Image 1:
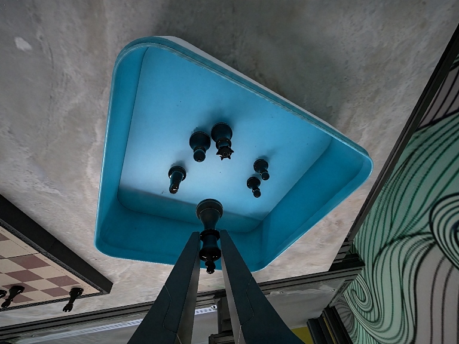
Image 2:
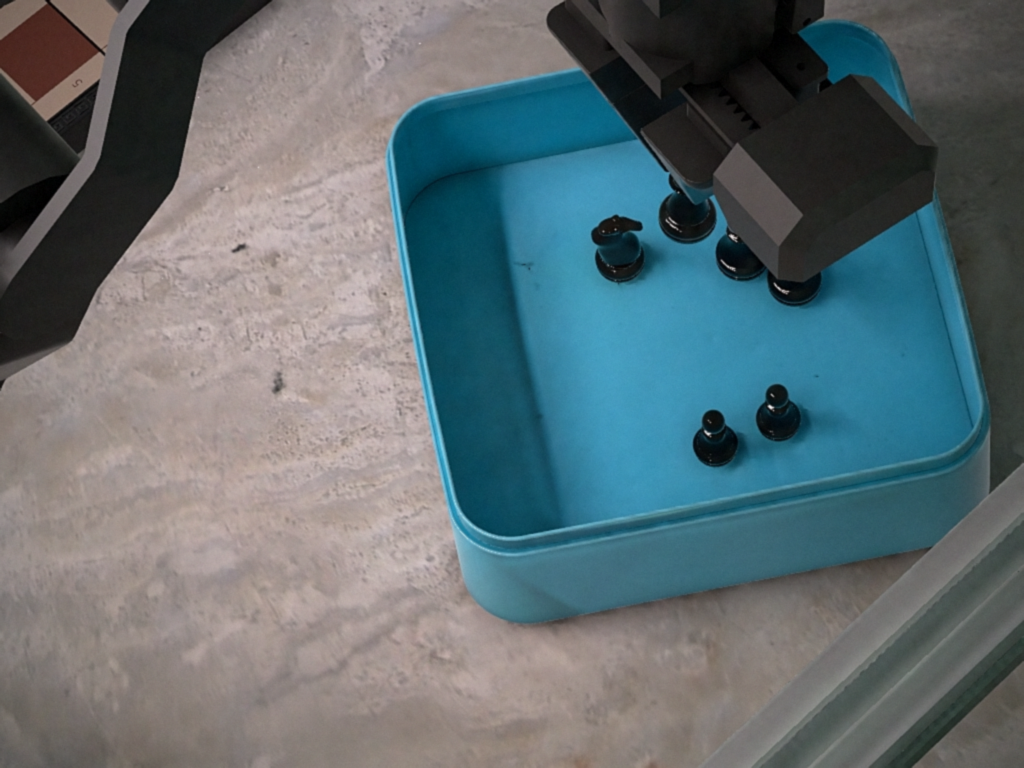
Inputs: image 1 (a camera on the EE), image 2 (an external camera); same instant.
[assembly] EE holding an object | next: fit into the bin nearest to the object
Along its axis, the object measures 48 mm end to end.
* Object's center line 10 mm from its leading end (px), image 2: (687, 204)
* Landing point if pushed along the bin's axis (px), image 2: (688, 226)
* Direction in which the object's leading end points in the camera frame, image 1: [-0.10, -0.53, 0.84]
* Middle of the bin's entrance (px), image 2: (678, 270)
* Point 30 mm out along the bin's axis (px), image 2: (673, 224)
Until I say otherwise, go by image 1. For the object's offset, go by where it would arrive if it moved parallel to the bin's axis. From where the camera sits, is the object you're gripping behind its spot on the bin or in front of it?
In front
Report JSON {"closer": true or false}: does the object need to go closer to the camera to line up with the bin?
{"closer": false}
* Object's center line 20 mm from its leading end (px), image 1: (209, 229)
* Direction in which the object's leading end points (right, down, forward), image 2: [0.03, 0.53, 0.85]
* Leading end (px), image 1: (209, 208)
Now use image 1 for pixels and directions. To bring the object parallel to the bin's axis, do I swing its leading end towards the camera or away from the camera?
Towards
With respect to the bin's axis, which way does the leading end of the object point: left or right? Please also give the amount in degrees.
0.3° right
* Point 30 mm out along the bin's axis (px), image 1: (228, 249)
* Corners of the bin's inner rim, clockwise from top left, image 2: (380, 107), (881, 10), (997, 444), (460, 548)
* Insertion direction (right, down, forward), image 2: [0.09, 0.48, 0.87]
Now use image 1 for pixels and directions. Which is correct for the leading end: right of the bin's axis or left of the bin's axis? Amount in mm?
12 mm left
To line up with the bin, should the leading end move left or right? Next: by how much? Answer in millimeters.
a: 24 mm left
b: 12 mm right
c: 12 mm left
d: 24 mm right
b
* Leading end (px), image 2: (687, 221)
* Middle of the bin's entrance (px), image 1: (224, 214)
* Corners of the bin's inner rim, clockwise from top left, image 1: (120, 20), (385, 164), (257, 274), (93, 255)
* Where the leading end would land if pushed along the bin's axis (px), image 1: (209, 204)
